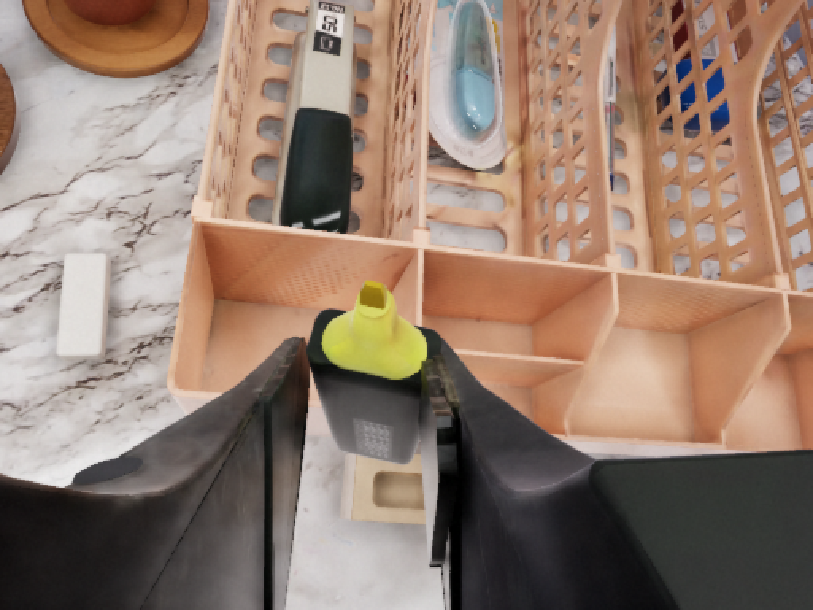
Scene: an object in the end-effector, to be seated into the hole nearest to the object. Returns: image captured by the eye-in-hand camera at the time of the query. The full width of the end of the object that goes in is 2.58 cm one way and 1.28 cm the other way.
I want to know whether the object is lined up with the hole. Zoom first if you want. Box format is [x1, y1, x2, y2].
[200, 200, 600, 600]
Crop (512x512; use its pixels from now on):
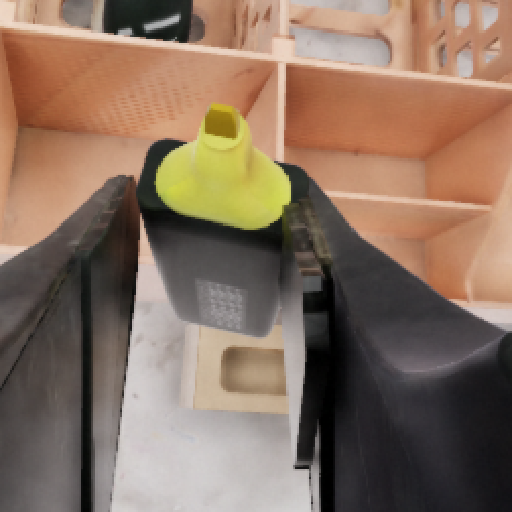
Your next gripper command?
Swing the object's rear end 11 deg right and 10 deg down in the image, pivoting on its leading end. Twist it 10 deg counterclockwise, as seen from its rear end. Move the object 24.5 mm right and 13.1 mm down in the image. Then guide it straight in.
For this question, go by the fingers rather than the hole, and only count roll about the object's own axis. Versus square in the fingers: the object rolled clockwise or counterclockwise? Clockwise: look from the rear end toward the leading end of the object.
clockwise
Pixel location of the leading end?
(225, 308)
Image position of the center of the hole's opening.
(262, 371)
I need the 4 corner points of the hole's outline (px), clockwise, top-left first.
(222, 345), (303, 351), (302, 397), (219, 391)
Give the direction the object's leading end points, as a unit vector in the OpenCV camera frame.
[-0.04, 0.47, 0.88]
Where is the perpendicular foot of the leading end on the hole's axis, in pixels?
(322, 364)
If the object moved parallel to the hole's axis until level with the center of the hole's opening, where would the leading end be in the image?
(188, 328)
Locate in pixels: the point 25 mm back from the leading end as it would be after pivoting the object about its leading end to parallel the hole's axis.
(247, 296)
